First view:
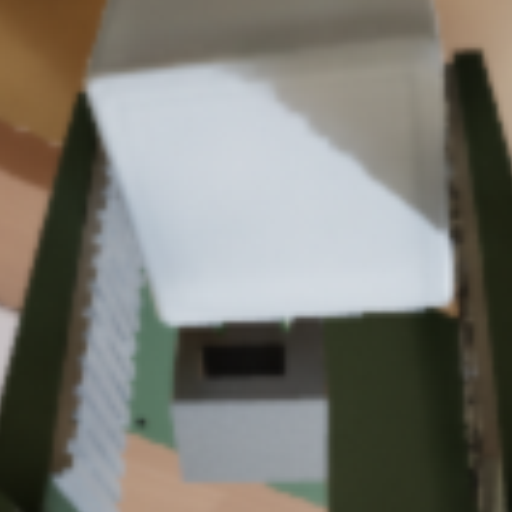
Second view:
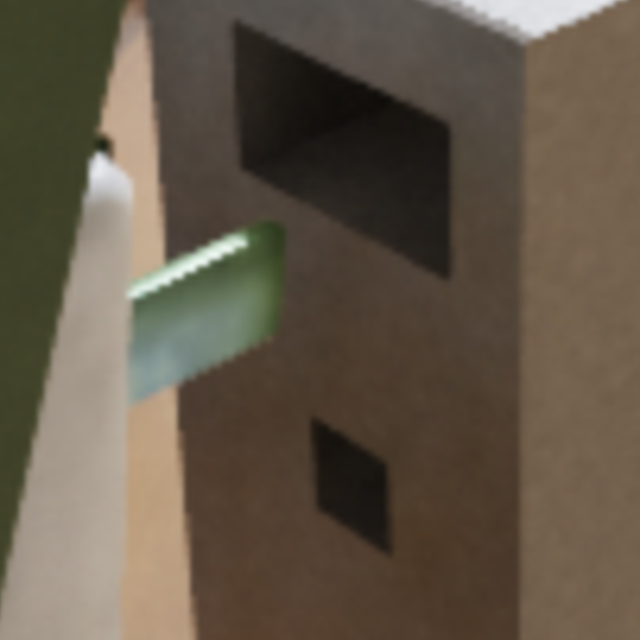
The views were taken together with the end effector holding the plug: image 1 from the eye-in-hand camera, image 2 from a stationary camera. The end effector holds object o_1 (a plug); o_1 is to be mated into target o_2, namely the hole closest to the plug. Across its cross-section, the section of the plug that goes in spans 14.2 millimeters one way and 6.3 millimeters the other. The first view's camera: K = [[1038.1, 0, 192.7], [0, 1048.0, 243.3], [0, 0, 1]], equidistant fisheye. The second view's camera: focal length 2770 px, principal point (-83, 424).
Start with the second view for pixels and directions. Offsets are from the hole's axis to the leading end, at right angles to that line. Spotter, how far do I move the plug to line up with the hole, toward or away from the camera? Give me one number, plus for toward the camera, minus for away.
+3.8 mm

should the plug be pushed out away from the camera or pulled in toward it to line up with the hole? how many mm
pulled in toward the camera, 3.8 mm

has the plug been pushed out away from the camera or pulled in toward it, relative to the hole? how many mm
pushed out away from the camera, 3.8 mm

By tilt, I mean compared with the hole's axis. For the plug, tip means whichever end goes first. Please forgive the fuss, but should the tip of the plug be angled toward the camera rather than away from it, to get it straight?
Yes

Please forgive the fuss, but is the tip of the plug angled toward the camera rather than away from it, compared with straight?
No

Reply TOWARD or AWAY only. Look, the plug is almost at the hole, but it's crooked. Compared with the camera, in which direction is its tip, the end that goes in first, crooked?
AWAY
